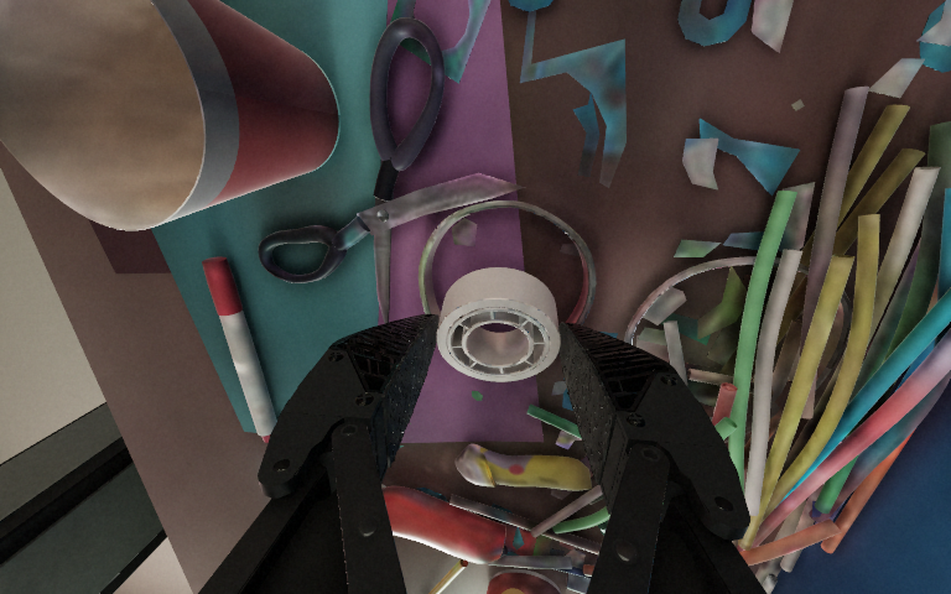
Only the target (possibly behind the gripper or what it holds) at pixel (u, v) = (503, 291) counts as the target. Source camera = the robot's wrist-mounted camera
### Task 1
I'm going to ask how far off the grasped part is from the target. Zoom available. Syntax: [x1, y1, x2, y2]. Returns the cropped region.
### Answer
[320, 110, 650, 440]
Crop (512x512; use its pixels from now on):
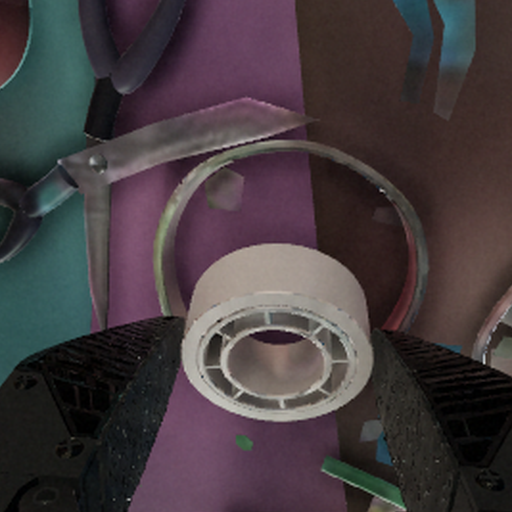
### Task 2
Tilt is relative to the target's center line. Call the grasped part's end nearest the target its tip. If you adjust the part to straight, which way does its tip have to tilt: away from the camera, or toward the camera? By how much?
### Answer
Away from the camera, 17 degrees
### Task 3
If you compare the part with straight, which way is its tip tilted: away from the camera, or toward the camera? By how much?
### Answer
Toward the camera, 17 degrees
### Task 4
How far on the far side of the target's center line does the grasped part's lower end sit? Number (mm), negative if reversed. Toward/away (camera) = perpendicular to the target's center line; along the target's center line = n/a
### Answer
5.8
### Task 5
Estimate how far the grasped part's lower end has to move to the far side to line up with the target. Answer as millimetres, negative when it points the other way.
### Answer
-5.8
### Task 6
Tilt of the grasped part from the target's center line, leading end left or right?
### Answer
Left
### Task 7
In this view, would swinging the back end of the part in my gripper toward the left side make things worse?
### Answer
No
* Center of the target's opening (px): (284, 280)
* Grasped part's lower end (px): (277, 313)
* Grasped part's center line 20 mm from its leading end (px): (275, 363)
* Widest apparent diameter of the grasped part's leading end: 175 px
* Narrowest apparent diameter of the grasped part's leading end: 127 px
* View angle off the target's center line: 22°
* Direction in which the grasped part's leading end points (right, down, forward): [0.08, -0.65, 0.75]
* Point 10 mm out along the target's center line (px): (281, 292)
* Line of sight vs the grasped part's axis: 43°
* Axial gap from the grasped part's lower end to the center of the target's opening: 12.3 mm
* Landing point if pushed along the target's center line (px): (281, 297)
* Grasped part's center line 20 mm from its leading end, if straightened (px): (269, 345)
